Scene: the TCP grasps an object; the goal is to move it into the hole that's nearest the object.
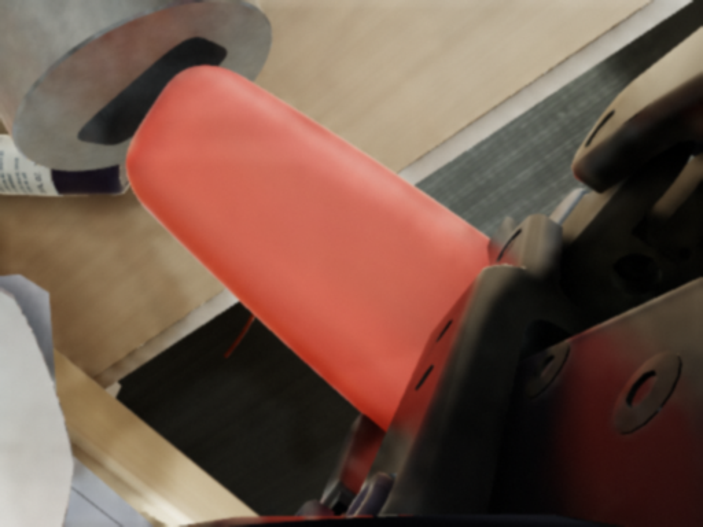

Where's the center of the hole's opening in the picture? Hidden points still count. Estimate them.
(152, 95)
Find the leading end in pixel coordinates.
(159, 113)
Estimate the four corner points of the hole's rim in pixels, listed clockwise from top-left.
(65, 139), (189, 32), (236, 52), (121, 147)
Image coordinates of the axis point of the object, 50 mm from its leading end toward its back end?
(325, 244)
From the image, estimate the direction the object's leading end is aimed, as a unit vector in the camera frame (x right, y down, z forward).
[-0.76, -0.60, 0.23]
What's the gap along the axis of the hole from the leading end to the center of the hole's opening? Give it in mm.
6 mm
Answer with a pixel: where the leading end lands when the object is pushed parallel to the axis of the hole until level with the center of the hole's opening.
(146, 91)
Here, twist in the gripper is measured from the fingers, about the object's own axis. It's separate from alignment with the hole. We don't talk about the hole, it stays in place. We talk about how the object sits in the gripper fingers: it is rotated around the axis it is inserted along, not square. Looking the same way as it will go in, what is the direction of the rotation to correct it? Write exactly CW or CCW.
CCW
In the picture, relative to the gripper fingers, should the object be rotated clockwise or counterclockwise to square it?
It should be rotated counterclockwise.
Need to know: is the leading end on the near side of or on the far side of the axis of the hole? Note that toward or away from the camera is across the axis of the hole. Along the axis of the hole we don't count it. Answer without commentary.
Near side
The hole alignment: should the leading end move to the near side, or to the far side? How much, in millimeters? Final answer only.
Far side, 3 mm
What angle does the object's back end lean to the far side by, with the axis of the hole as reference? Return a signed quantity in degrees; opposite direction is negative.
-9
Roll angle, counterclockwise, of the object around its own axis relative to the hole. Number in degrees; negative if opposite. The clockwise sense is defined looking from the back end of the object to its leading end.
-6
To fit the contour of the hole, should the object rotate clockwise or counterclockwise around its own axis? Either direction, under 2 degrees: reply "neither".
Counterclockwise
